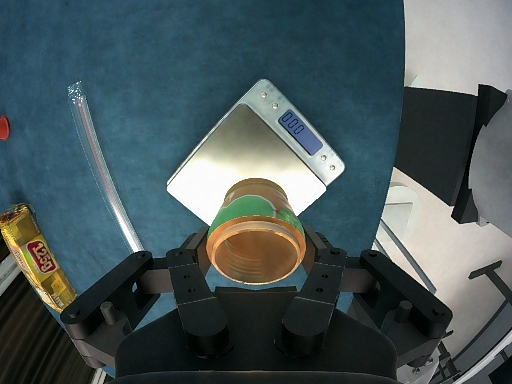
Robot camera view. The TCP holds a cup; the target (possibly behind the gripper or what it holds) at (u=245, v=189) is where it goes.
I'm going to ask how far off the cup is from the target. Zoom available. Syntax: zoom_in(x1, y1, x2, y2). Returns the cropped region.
zoom_in(110, 50, 400, 340)
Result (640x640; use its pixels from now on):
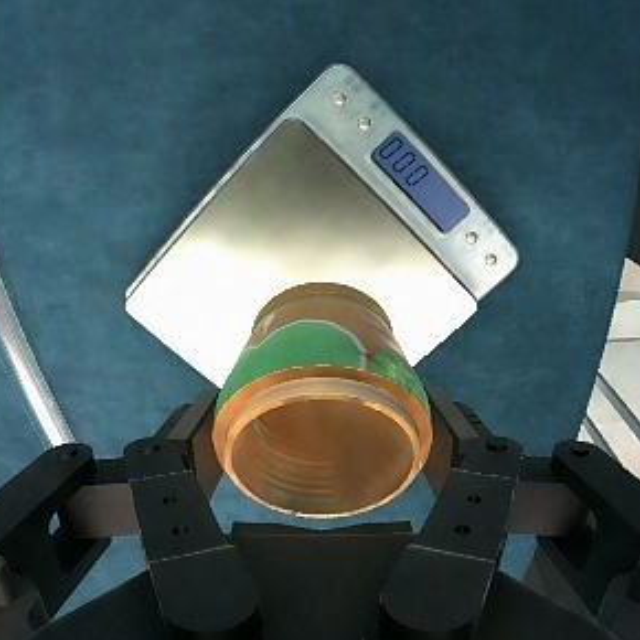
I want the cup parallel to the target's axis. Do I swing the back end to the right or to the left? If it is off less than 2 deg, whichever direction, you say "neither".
neither
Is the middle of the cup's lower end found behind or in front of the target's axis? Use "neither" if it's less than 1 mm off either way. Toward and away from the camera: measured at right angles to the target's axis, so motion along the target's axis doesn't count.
Behind
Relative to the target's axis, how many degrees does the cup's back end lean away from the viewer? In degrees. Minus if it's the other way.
10
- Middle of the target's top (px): [299, 307]
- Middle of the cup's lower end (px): [322, 342]
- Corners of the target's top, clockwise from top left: [292, 110], [485, 307], [306, 454], [118, 307]
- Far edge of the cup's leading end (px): [319, 395]
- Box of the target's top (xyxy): [118, 110, 485, 454]
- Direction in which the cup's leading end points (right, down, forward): [0.00, -0.56, 0.83]
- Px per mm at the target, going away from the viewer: 2.5
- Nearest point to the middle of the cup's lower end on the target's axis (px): [297, 331]
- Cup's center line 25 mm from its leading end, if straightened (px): [322, 383]
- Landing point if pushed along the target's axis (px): [321, 317]
